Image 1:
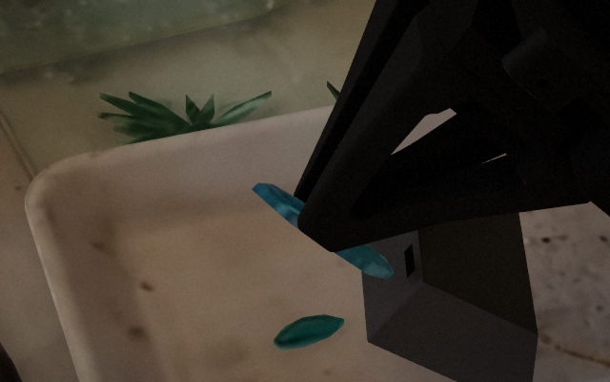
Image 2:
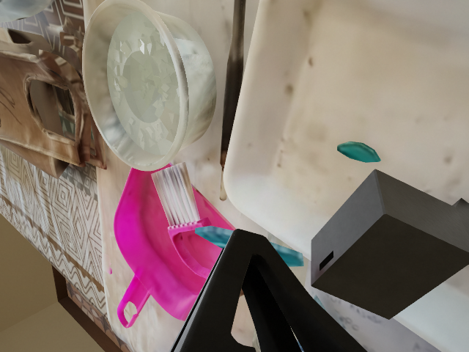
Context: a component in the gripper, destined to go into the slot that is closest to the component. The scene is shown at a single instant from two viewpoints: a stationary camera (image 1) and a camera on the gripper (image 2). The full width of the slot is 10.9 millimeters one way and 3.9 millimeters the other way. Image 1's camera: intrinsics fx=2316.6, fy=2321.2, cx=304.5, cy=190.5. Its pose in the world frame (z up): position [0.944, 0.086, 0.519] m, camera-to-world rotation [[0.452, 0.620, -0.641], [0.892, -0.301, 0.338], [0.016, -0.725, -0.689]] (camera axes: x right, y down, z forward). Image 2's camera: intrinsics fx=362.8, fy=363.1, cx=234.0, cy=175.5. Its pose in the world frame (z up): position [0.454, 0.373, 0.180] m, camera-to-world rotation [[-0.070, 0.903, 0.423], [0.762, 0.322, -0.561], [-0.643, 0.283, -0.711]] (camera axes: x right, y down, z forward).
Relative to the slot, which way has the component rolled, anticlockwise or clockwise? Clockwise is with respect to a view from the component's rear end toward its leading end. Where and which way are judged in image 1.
anticlockwise
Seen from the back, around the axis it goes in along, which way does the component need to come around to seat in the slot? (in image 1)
Clockwise
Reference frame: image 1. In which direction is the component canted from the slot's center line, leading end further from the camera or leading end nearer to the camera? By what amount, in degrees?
4.9° further
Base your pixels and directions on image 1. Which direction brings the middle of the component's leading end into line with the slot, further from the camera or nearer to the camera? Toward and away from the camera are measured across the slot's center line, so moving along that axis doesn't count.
further
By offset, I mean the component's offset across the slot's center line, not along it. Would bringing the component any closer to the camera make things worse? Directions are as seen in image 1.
Yes
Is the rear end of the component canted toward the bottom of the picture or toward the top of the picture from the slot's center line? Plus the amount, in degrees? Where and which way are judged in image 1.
7.4° up
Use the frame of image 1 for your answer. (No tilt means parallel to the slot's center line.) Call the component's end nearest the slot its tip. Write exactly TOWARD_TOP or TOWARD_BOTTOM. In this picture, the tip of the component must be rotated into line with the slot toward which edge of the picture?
TOWARD_TOP
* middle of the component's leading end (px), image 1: [390, 274]
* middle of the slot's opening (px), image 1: [409, 260]
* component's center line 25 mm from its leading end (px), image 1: [325, 231]
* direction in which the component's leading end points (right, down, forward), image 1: [0.73, 0.49, 0.47]
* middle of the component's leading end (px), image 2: [304, 262]
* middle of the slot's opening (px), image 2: [326, 260]
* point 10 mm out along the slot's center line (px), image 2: [305, 251]
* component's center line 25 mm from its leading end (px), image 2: [253, 247]
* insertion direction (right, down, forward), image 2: [0.90, 0.41, 0.11]
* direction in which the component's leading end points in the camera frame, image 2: [0.92, 0.32, 0.24]
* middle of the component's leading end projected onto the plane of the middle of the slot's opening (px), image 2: [316, 268]
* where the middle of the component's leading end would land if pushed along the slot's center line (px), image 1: [408, 282]
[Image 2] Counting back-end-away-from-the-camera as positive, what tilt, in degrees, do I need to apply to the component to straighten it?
6.7 degrees
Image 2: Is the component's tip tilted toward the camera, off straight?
No.
